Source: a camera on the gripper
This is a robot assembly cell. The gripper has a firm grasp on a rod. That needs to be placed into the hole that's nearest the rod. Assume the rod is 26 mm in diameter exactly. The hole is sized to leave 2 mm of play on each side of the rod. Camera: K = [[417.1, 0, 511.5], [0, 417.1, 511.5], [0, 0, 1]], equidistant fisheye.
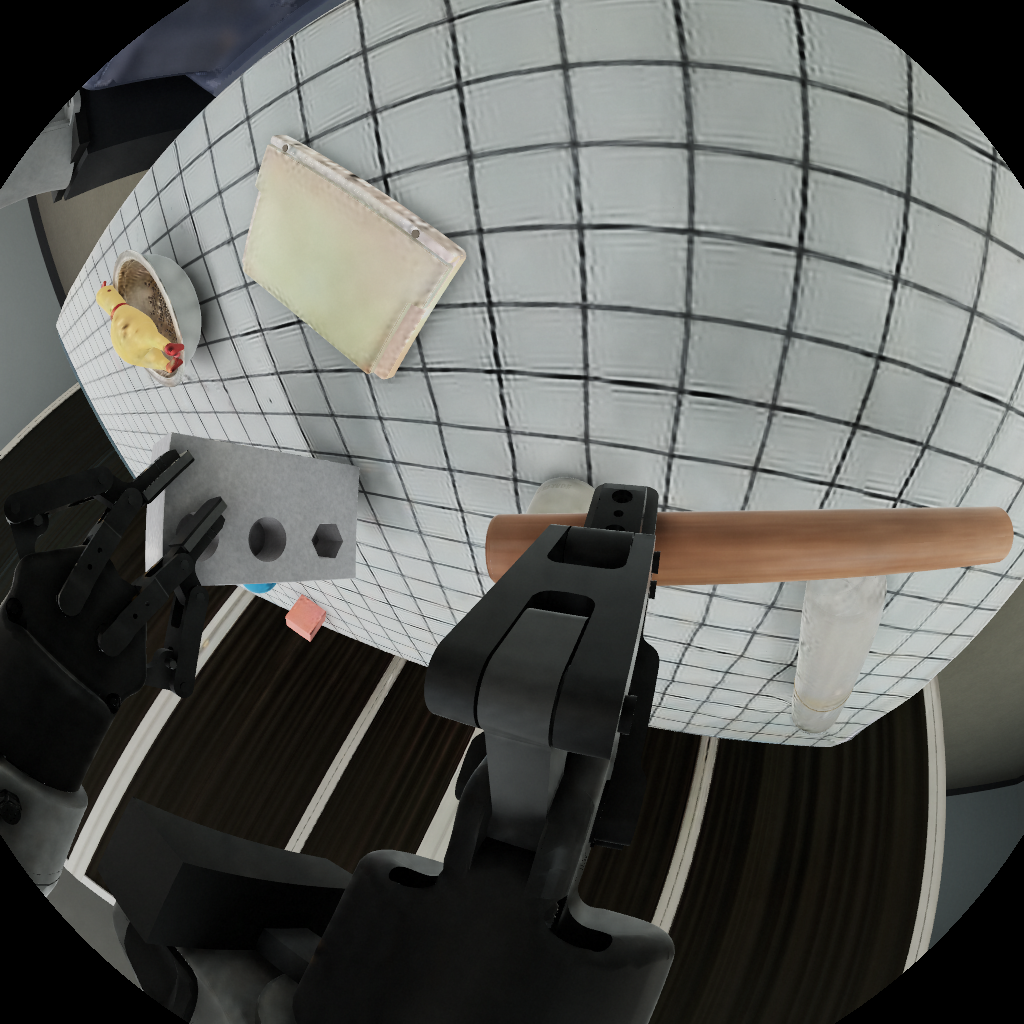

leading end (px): x=494, y=549
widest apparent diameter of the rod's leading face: 68 px
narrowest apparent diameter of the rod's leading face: 20 px
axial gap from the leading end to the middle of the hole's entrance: 179 mm
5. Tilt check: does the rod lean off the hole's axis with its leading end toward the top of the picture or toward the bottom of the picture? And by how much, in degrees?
down, 2°
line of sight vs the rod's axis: 73°
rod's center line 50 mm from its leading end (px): x=630, y=549
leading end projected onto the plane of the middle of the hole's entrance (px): x=264, y=535
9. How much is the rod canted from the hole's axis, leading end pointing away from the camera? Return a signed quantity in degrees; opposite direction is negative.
-15
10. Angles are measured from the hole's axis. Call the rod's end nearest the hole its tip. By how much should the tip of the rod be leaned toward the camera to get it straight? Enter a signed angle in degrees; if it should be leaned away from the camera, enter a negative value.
-15°
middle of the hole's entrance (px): x=267, y=539
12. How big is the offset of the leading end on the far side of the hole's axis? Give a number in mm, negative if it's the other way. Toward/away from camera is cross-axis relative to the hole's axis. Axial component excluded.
-3
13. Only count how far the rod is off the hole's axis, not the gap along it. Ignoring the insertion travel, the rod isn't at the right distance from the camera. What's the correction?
Move it farther from the camera.
